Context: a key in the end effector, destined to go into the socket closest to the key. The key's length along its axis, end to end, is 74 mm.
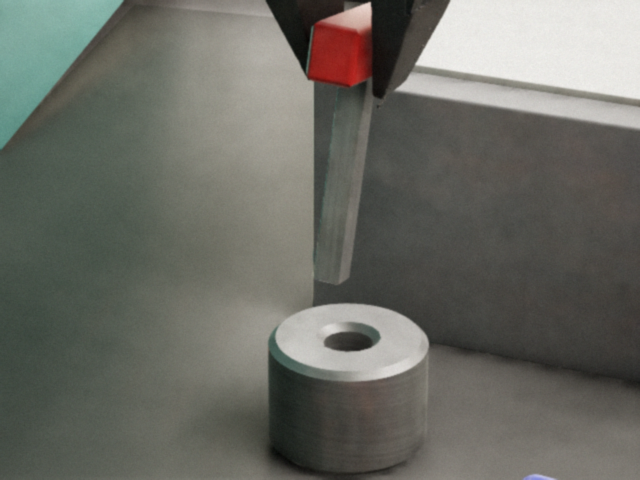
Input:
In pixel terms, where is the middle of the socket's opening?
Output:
(348, 336)
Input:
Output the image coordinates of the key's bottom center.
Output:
(330, 279)
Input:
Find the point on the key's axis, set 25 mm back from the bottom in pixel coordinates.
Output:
(342, 191)
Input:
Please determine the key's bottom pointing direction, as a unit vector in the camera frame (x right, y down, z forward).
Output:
[-0.13, 0.95, 0.28]
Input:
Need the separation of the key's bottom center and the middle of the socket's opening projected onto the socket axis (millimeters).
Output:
16
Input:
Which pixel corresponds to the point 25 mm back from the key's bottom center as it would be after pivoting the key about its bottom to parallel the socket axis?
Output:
(331, 195)
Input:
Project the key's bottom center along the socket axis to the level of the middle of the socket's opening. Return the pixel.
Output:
(330, 330)
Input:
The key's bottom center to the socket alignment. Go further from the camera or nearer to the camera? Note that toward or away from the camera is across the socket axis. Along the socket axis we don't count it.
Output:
nearer
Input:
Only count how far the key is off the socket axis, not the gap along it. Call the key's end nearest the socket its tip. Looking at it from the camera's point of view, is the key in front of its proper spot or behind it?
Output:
behind
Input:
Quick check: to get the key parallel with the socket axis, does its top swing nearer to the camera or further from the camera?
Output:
nearer
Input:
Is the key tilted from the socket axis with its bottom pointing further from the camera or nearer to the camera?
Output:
nearer
